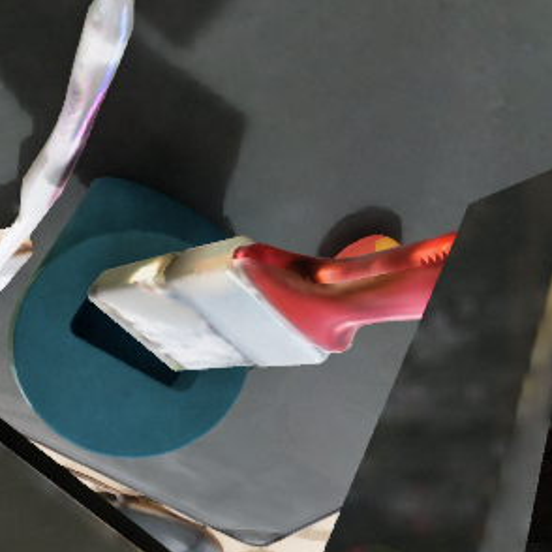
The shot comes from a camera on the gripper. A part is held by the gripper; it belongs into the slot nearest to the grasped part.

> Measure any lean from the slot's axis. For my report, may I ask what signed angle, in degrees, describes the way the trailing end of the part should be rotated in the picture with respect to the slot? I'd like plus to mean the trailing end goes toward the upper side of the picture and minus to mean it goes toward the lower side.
-4°
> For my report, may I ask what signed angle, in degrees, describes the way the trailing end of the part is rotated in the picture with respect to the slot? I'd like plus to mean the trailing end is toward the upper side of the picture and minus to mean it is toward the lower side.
+4°
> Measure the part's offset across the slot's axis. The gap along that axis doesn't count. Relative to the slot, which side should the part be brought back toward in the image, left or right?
Right
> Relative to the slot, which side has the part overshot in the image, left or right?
Left
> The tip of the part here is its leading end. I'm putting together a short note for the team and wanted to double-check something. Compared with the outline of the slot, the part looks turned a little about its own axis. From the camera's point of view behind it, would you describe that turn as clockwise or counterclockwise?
Clockwise
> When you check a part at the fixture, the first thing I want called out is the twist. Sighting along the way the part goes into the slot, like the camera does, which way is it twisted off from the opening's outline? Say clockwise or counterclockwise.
clockwise
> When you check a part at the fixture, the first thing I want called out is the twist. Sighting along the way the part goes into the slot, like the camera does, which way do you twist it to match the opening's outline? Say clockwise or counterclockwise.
counterclockwise
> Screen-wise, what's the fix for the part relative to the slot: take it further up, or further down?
Take it further down on the screen.
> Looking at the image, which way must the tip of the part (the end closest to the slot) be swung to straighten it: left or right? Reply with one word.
right
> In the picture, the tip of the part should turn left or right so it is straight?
right
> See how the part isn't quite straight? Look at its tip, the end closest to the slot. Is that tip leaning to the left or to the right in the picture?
Left
